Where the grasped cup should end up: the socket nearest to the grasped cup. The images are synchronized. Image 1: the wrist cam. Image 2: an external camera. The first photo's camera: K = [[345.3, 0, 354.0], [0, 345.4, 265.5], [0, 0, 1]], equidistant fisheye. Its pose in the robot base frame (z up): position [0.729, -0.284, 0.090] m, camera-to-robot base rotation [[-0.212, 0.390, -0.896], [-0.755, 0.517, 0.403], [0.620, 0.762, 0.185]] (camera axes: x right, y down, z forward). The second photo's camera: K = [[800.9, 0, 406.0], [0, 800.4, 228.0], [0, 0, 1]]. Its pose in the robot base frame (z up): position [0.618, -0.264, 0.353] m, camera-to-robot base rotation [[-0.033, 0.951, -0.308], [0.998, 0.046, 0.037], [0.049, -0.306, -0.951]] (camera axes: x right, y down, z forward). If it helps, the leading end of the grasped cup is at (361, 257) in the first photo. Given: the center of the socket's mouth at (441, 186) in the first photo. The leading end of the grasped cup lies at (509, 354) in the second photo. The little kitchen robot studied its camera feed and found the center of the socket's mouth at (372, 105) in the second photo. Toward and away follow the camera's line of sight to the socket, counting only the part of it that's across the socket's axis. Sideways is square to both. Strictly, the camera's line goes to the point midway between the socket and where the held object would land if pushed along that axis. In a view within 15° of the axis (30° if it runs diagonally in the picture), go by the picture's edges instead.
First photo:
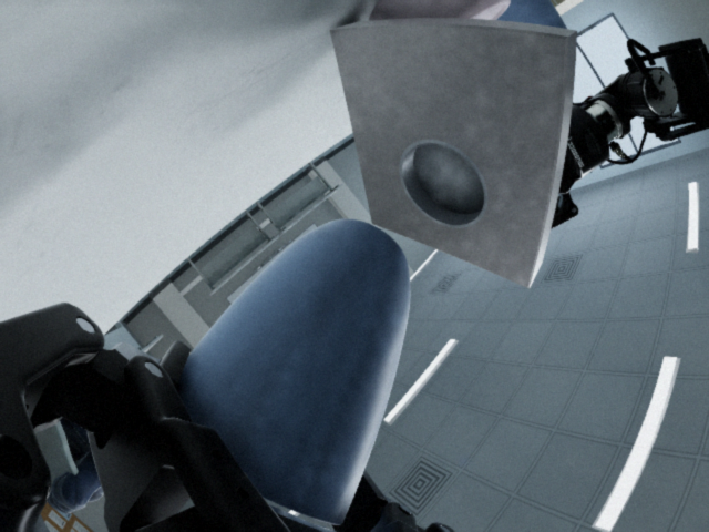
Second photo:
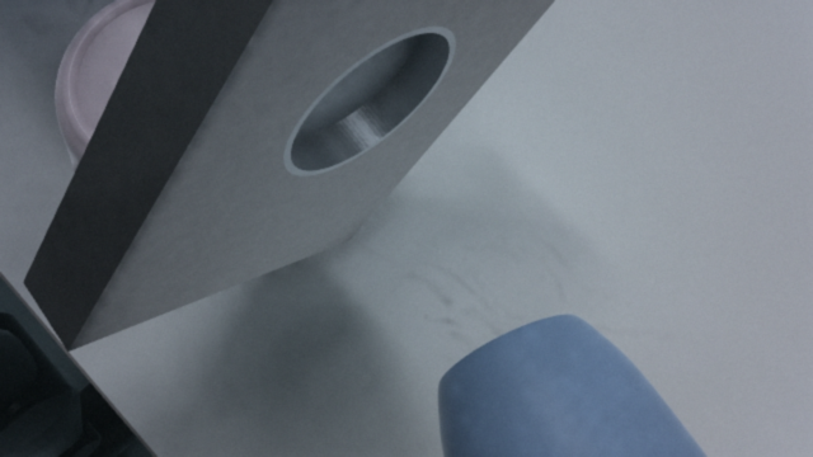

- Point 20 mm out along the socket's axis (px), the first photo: (425, 202)
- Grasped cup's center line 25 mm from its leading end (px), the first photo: (339, 296)
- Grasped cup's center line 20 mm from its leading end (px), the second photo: (541, 416)
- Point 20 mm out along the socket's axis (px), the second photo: (410, 153)
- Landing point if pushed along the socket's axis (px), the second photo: (337, 137)
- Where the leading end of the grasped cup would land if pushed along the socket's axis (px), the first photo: (449, 171)

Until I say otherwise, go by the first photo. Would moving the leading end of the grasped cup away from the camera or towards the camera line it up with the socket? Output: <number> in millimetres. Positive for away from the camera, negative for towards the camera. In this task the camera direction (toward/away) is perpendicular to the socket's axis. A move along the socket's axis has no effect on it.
14.7

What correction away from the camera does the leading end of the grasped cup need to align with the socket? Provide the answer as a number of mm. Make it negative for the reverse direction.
14.7

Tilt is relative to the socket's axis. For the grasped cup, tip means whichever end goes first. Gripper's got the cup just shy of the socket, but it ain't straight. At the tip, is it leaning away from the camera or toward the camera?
Away

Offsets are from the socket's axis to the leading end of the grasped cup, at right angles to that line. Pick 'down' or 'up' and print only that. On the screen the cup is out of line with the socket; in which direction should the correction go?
down

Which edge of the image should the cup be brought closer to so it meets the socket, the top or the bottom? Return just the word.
bottom
